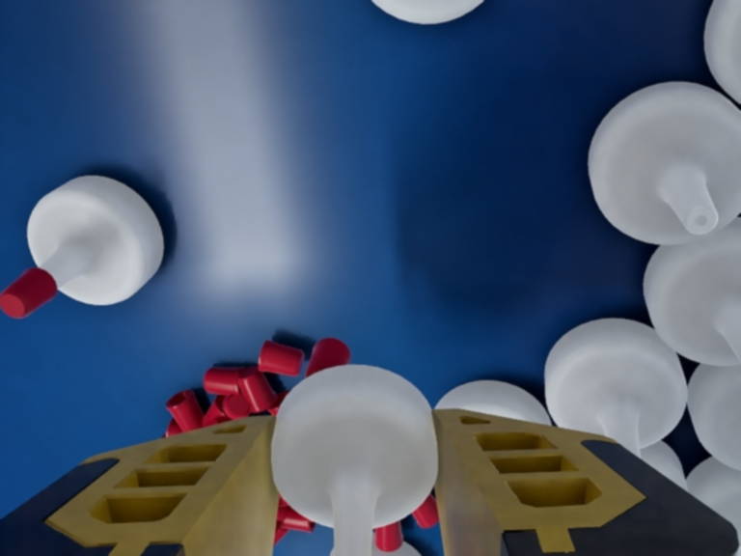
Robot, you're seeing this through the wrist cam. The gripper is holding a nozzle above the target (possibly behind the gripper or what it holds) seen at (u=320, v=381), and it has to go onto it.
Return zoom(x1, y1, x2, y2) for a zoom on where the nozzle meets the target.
zoom(280, 336, 500, 556)
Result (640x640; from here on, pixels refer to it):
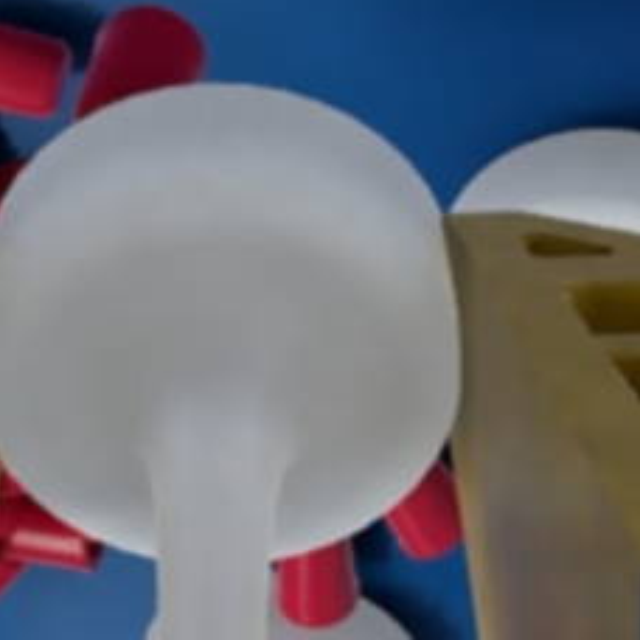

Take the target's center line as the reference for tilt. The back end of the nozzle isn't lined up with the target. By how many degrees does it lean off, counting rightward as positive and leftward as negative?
+11°

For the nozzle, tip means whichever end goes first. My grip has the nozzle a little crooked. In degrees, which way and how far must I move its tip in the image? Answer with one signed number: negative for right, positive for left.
-11°

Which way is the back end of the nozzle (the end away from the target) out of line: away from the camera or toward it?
Toward it

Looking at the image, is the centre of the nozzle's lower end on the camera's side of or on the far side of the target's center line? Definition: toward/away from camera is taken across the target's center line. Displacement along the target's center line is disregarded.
far side

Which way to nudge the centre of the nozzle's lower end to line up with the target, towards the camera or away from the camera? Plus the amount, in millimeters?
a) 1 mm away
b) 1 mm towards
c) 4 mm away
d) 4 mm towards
d

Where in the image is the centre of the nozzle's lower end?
[219, 278]

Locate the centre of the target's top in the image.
[117, 132]

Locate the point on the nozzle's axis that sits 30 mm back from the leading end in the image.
[212, 615]

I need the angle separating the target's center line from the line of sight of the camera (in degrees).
38°

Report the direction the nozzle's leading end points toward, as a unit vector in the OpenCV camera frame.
[0.00, -0.44, 0.90]

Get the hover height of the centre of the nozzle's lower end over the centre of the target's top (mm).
6 mm

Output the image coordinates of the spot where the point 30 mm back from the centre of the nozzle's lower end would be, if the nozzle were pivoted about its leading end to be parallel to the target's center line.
[107, 612]

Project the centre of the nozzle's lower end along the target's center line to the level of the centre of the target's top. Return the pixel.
[237, 225]

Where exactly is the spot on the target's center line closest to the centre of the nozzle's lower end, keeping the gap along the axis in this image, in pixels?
[94, 183]

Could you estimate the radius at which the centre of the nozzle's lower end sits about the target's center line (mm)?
11 mm
